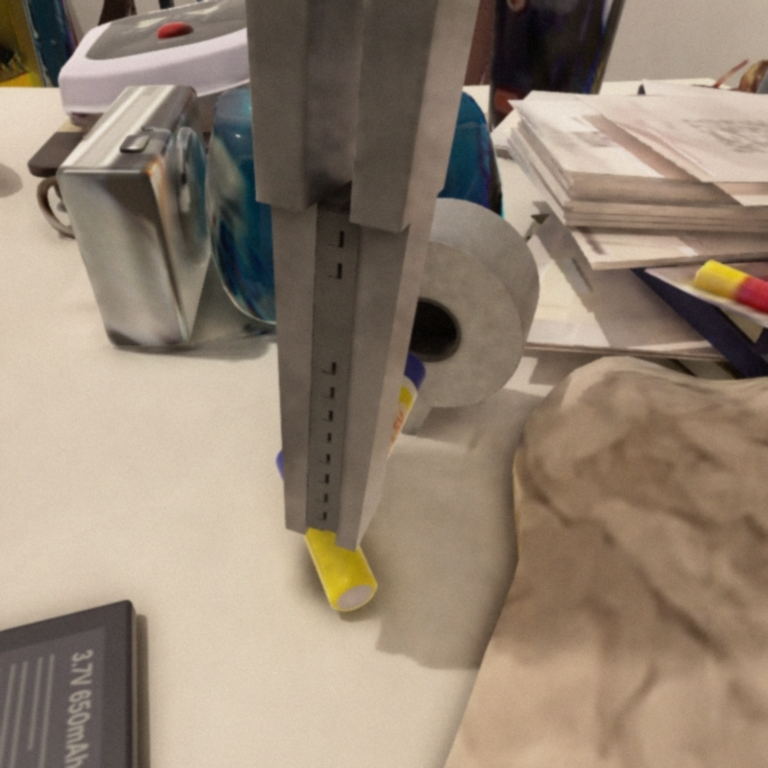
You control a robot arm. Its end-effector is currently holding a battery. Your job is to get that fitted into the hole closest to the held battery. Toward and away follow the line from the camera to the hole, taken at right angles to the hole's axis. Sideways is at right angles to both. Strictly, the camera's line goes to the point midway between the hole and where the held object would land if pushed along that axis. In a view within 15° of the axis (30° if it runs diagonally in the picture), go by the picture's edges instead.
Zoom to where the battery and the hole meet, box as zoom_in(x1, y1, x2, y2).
zoom_in(350, 270, 480, 400)
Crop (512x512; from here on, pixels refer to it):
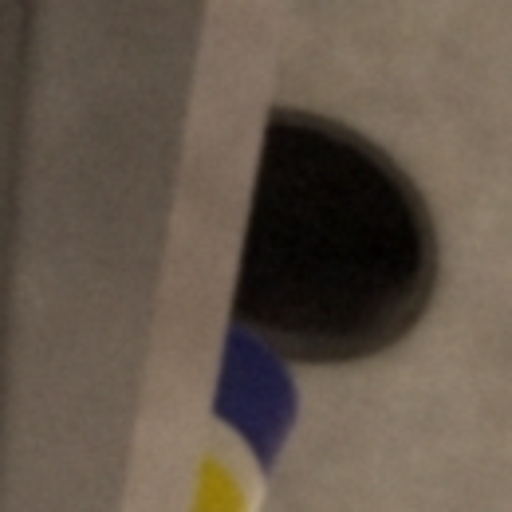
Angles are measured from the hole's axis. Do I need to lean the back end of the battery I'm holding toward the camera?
Yes.
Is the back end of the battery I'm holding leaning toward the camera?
No.
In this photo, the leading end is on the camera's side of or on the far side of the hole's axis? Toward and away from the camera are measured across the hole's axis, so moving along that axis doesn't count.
Far side
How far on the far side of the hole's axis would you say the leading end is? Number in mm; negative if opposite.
2
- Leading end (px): (226, 363)
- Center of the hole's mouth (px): (291, 240)
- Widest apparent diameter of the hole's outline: 264 px
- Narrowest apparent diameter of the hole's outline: 212 px
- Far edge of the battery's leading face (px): (200, 411)
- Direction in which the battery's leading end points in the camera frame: [0.35, -0.66, 0.67]
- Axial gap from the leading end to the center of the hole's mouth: 11 mm
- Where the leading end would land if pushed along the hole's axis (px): (281, 263)
